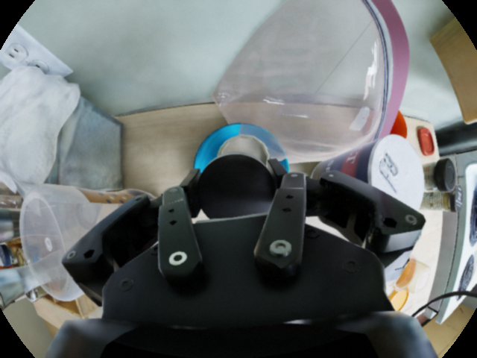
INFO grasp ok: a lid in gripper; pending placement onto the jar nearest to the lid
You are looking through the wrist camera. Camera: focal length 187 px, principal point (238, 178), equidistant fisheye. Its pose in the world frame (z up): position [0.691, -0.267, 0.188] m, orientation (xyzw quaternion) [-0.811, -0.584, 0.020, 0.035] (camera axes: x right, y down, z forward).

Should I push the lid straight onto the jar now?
No. Tilt the lid's top 20 deg toward the top of the picture, pivoting on its leading end. Move the lid 6.9 mm to the right and 26.0 mm toward the top of the picture. Then push it straight on.

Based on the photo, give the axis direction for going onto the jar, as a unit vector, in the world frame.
[0.00, 0.00, -1.00]

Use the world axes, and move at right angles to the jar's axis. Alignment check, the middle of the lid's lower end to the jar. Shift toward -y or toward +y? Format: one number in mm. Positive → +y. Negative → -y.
14.8

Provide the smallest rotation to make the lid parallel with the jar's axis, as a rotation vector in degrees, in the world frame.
[-7, -18, 0]

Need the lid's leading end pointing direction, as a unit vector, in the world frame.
[-0.32, 0.11, -0.94]

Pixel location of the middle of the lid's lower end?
(236, 188)

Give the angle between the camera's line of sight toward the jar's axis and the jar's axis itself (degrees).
11 deg

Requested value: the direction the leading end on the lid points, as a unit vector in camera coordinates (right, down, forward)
[0.00, -0.26, 0.97]

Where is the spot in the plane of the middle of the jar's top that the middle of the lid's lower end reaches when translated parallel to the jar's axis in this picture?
(236, 189)
